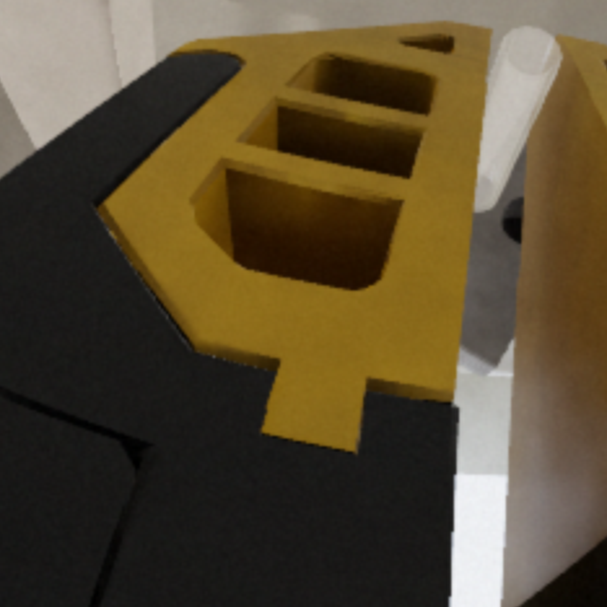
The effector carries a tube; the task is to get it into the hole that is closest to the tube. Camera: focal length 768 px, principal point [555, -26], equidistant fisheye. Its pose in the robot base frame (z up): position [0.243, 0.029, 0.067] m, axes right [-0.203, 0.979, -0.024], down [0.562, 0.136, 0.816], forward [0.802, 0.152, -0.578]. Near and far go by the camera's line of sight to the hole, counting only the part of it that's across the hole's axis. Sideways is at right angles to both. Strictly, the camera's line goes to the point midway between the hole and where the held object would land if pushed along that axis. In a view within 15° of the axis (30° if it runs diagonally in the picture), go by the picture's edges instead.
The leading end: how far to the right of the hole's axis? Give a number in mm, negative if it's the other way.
-9.2

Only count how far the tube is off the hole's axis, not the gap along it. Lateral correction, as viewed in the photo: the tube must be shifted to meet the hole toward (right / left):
Right

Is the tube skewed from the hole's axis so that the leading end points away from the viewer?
no

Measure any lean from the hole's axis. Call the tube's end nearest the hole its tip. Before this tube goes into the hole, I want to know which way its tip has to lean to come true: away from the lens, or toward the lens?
Away from the lens

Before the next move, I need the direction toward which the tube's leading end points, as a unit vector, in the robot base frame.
[1.00, -0.02, 0.04]

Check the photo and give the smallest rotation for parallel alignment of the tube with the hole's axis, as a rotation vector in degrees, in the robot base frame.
[0, 2, 1]

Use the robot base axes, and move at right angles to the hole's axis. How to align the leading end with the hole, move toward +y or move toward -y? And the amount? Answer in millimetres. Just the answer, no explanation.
+y, 9.7 mm

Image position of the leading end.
[476, 190]

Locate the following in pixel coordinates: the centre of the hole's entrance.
[526, 220]

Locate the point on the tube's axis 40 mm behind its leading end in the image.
[529, 57]

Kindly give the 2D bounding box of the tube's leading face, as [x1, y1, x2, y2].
[453, 168, 500, 212]

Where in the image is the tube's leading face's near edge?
[466, 209]

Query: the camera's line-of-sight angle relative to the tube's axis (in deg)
22.2 degrees

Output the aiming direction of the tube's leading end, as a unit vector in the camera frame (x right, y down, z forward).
[-0.23, 0.59, 0.77]

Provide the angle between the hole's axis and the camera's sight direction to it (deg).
19.1 degrees

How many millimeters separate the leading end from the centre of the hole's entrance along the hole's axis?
11.9 mm

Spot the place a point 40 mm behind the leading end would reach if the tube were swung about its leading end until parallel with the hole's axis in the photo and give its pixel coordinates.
[519, 70]

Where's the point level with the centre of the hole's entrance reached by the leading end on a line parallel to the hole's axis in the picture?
[468, 212]
